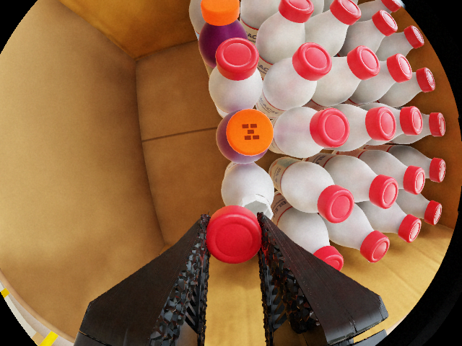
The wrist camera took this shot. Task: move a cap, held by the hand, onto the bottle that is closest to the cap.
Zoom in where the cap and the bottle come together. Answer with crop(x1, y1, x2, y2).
crop(170, 150, 300, 280)
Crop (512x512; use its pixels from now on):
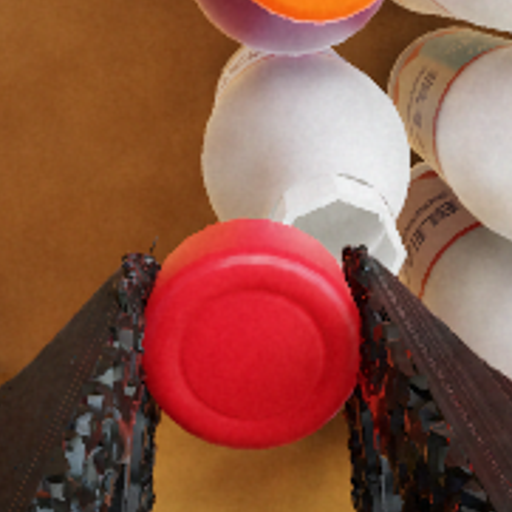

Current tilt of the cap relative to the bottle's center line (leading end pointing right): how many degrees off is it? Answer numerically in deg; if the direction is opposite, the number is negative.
-1

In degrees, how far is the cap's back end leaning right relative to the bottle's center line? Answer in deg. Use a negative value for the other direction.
+1

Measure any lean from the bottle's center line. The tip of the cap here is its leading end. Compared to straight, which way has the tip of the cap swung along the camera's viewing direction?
Away from the camera

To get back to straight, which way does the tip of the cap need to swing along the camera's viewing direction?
Toward the camera

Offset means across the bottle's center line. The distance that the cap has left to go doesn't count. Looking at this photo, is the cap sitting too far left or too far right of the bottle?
It's sitting too far left.

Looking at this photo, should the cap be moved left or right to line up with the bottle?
It should be moved right.
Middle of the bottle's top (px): x=337, y=258
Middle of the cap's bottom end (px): x=250, y=317
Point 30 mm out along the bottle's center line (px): x=365, y=344
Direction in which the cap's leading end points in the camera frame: [0.00, -0.06, 1.00]
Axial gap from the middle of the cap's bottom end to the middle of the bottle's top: 21.1 mm
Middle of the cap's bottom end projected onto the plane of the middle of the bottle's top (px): x=249, y=260
